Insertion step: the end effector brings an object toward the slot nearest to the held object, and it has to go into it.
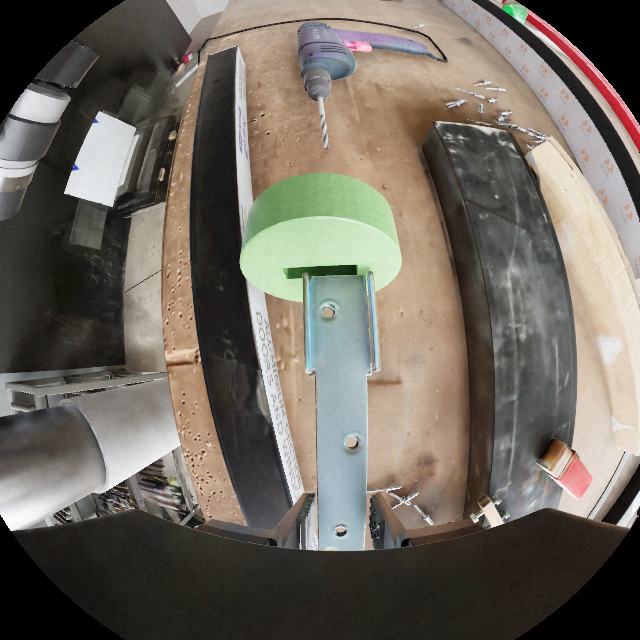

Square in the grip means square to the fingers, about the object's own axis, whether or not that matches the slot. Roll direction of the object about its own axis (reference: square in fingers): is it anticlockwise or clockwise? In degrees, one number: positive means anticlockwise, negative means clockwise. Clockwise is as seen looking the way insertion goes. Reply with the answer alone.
-1

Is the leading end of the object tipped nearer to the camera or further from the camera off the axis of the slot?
Nearer

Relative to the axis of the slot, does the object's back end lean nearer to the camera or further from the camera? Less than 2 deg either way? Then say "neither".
Further

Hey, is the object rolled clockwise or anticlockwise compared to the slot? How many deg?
1 deg clockwise

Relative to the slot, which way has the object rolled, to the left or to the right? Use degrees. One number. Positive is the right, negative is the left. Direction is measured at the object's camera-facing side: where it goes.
1

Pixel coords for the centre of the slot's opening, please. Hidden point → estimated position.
(320, 271)

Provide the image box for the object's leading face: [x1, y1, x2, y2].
[302, 268, 372, 279]

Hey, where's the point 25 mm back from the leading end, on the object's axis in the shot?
(339, 316)

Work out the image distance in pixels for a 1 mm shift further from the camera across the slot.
0.9

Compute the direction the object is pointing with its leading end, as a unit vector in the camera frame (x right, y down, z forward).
[-0.02, -0.96, 0.26]

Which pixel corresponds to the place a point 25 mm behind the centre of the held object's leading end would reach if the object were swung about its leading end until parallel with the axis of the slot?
(339, 315)
